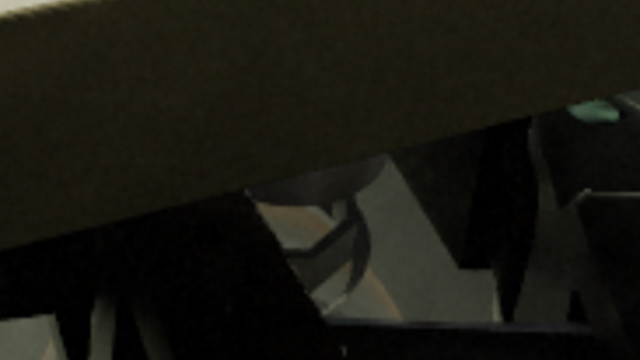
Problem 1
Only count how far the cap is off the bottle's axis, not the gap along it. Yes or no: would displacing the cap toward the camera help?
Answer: Yes
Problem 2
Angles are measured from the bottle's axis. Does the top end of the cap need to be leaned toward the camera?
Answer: Yes
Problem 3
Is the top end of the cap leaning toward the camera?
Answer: No
